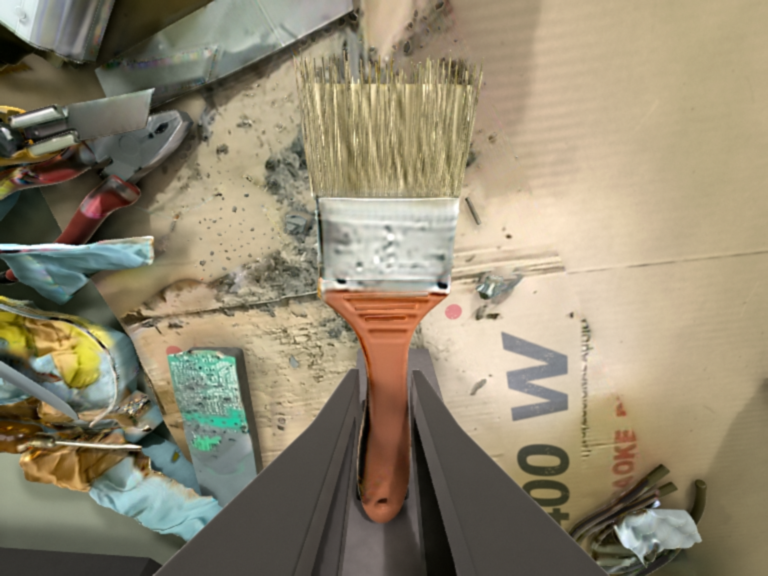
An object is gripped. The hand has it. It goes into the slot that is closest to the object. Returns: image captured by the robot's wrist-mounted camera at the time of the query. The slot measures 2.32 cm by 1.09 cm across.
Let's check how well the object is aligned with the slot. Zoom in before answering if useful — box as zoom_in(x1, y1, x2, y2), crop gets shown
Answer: zoom_in(240, 296, 520, 576)
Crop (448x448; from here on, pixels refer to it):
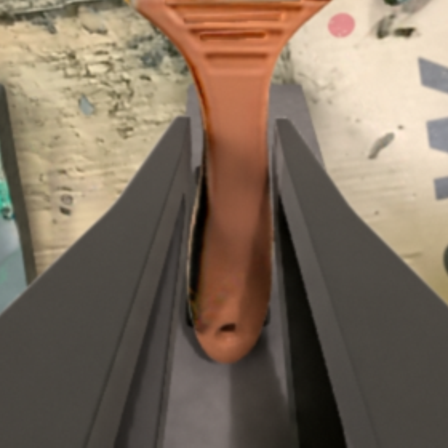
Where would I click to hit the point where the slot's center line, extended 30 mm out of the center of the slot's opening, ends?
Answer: (229, 224)
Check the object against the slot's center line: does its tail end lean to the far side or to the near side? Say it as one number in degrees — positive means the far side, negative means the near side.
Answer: 1.1
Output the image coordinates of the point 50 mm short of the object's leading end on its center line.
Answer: (230, 193)
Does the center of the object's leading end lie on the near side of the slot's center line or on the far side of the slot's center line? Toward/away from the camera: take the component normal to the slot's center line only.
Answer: Near side
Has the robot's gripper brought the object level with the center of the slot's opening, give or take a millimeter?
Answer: Yes
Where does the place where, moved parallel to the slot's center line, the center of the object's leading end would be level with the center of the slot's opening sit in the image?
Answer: (227, 352)
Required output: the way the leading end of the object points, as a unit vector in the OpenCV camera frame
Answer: [-0.01, 0.94, 0.33]
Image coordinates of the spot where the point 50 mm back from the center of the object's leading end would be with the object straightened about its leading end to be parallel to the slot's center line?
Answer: (230, 196)
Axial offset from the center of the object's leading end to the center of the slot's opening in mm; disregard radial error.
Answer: 0.2 mm
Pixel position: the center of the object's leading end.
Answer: (227, 351)
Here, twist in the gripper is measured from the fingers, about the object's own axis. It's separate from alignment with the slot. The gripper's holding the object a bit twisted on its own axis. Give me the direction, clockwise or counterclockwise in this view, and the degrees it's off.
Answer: Counterclockwise, 6.9°
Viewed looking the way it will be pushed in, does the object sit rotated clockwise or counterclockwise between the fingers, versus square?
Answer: counterclockwise
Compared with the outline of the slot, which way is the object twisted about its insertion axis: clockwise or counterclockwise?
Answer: It's twisted counterclockwise.
